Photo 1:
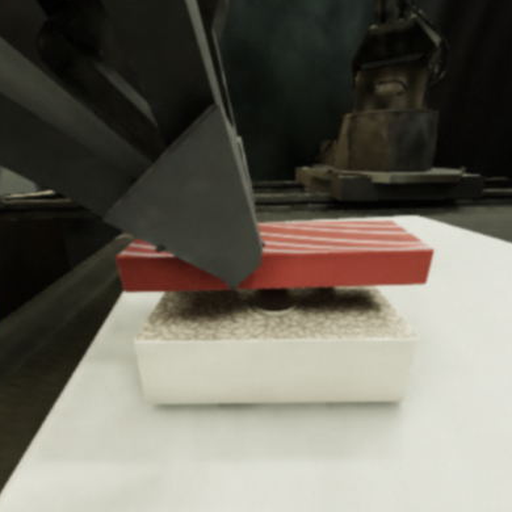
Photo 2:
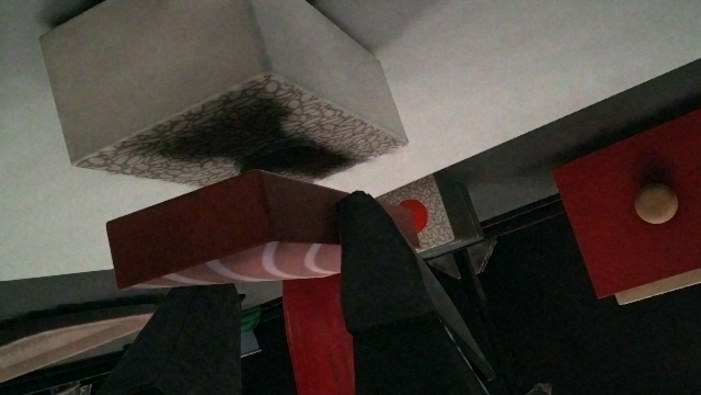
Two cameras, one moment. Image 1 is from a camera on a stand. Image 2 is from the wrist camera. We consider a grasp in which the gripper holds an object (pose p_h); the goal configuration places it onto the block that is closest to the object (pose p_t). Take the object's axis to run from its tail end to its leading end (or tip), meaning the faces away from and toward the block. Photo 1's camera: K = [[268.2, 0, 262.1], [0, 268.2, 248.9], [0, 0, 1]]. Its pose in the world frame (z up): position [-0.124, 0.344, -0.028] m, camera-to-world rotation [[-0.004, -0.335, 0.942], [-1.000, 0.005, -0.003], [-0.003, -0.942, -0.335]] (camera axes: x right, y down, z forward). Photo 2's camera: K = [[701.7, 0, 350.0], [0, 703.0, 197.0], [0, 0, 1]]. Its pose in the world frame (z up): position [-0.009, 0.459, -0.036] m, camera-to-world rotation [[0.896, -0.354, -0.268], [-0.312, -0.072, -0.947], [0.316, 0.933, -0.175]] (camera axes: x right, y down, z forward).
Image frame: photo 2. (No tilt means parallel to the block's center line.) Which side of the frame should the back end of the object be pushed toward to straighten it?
Right
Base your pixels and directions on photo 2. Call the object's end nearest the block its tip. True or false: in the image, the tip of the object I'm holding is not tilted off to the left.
True
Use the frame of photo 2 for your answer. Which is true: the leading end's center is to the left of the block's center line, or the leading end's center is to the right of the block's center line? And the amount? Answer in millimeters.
0 mm
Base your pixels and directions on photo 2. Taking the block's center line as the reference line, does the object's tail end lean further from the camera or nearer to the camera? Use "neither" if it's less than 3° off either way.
neither
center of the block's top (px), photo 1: [273, 298]
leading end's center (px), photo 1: [274, 266]
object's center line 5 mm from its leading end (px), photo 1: [274, 251]
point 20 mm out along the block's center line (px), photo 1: [274, 234]
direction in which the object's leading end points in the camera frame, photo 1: [0.02, 0.92, 0.39]
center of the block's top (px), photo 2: [277, 161]
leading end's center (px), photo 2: [294, 213]
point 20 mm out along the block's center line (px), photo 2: [310, 264]
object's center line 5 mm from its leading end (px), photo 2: [300, 240]
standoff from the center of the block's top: 10 mm
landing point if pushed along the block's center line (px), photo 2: [277, 161]
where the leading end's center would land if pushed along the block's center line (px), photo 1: [273, 298]
